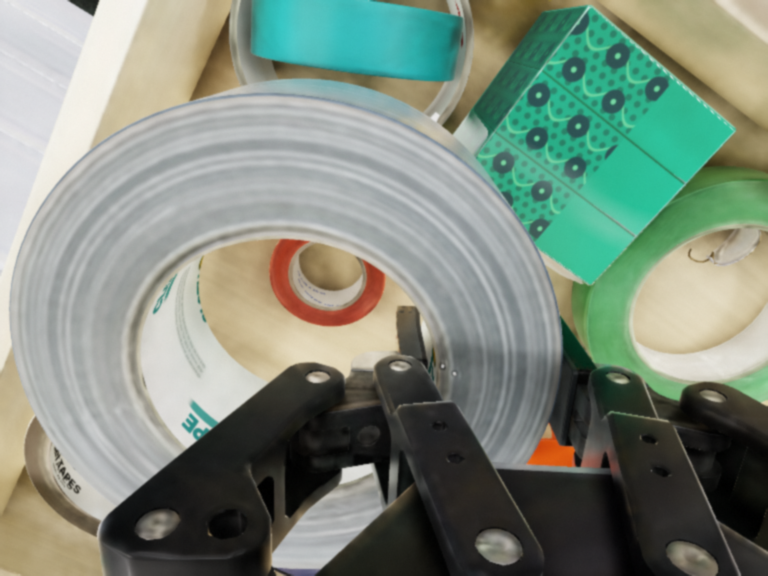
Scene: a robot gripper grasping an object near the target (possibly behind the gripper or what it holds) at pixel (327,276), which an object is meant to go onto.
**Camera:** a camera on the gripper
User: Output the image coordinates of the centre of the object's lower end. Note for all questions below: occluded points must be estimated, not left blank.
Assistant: (312, 298)

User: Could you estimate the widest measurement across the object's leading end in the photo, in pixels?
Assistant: 423

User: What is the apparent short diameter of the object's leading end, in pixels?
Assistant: 378

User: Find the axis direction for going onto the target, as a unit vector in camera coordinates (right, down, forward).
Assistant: [0.03, -0.43, 0.90]

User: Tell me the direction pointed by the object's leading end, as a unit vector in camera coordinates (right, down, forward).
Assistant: [0.02, -0.41, 0.91]

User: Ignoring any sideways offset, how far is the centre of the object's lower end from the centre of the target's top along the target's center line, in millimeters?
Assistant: 65 mm

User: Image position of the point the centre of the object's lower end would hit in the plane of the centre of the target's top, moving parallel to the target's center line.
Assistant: (334, 233)

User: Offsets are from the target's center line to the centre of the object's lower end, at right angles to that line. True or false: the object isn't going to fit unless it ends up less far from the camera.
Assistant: False
